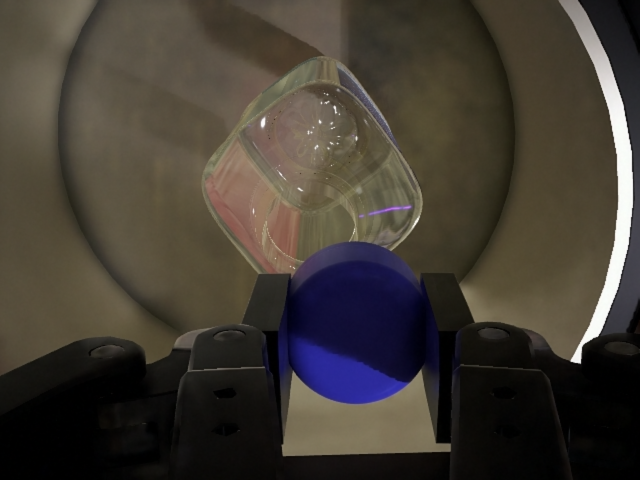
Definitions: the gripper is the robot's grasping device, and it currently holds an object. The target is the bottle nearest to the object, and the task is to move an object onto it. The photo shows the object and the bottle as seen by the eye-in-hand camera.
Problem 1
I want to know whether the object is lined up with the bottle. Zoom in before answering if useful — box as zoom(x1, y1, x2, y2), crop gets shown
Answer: zoom(230, 160, 510, 440)
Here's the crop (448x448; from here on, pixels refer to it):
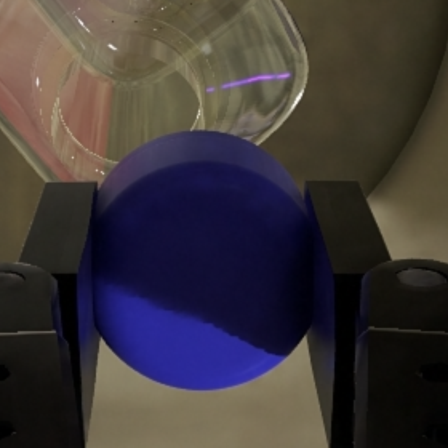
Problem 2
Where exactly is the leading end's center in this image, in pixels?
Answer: (198, 238)
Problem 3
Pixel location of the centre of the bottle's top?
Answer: (127, 127)
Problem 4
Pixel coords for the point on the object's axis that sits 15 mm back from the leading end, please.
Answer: (202, 274)
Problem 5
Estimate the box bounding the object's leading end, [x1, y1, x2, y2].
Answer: [86, 129, 309, 342]
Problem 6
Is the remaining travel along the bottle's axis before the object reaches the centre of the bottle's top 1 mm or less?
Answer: No
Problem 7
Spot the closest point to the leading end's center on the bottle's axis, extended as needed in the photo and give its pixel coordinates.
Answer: (123, 203)
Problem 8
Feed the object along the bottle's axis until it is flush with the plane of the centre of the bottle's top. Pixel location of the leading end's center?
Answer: (190, 157)
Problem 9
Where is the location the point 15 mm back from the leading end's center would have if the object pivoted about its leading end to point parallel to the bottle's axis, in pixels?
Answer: (202, 283)
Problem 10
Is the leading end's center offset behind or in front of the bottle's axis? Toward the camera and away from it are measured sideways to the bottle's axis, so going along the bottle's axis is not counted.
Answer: Behind
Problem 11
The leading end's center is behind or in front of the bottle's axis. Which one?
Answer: Behind
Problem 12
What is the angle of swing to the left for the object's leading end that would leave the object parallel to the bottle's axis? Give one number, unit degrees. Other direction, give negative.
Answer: 0
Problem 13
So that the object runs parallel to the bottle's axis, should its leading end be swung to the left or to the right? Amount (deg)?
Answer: 0°
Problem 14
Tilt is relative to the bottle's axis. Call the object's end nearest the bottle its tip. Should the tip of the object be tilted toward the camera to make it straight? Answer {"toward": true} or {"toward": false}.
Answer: {"toward": true}
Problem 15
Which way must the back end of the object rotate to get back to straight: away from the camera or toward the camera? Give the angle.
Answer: Away from the camera, 5°
